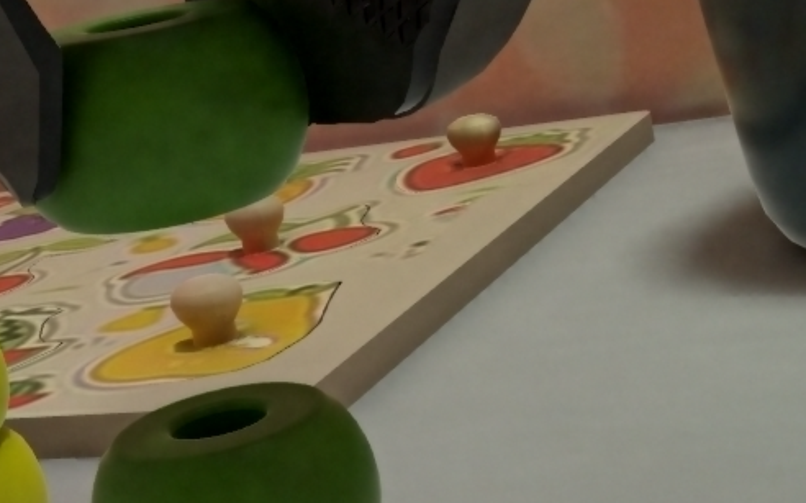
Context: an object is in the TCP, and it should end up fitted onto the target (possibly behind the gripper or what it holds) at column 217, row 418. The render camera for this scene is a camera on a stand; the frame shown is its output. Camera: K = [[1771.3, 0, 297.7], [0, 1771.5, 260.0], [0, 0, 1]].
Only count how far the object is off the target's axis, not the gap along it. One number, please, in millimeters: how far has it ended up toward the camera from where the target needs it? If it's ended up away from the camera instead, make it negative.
+2 mm
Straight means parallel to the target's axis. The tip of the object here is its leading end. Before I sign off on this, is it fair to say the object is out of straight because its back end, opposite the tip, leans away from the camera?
No
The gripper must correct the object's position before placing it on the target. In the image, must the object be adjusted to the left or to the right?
To the left
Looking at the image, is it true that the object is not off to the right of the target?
No
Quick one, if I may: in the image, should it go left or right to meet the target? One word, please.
left
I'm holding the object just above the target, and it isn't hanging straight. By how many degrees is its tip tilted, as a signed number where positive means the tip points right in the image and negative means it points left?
-2°
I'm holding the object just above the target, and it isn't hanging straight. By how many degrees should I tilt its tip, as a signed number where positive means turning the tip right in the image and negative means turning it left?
2°
